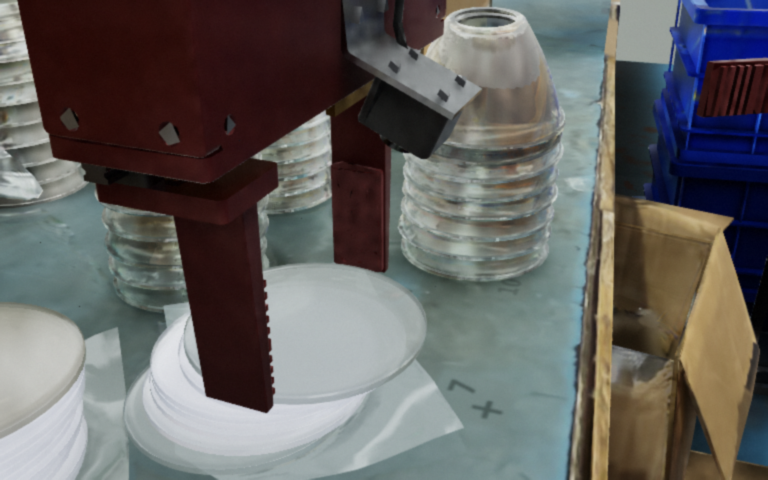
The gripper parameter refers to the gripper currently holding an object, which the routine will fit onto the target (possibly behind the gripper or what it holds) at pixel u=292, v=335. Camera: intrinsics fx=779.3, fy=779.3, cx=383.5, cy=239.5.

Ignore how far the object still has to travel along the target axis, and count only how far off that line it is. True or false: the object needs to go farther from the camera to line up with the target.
True
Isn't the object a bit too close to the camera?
Yes
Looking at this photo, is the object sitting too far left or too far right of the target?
It's sitting too far right.
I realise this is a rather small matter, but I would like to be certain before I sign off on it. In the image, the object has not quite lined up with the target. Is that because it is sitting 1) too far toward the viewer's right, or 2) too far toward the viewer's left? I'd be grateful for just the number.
1
